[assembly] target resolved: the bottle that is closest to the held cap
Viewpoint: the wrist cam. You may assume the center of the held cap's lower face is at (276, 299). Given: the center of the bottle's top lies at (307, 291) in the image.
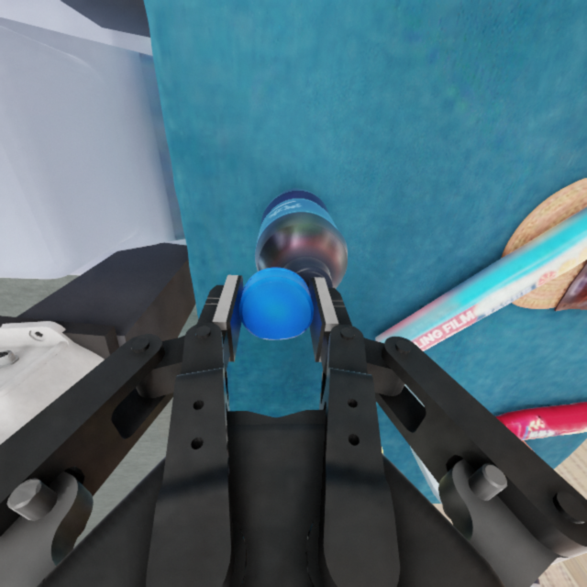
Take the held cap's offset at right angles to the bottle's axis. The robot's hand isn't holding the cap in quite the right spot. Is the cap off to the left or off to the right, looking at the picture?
It's off to the left.

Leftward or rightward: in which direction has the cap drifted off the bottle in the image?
Leftward

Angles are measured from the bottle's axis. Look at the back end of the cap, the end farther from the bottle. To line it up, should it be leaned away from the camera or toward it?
Away

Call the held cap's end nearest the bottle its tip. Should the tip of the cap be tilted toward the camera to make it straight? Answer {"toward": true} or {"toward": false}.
{"toward": true}
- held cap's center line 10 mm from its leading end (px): (276, 308)
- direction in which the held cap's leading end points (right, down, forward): [-0.06, -0.38, 0.92]
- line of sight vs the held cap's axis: 24°
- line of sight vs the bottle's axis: 30°
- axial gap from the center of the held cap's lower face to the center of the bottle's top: 6 mm
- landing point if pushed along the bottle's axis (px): (276, 293)
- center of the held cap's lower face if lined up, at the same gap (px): (308, 297)
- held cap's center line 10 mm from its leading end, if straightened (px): (275, 311)
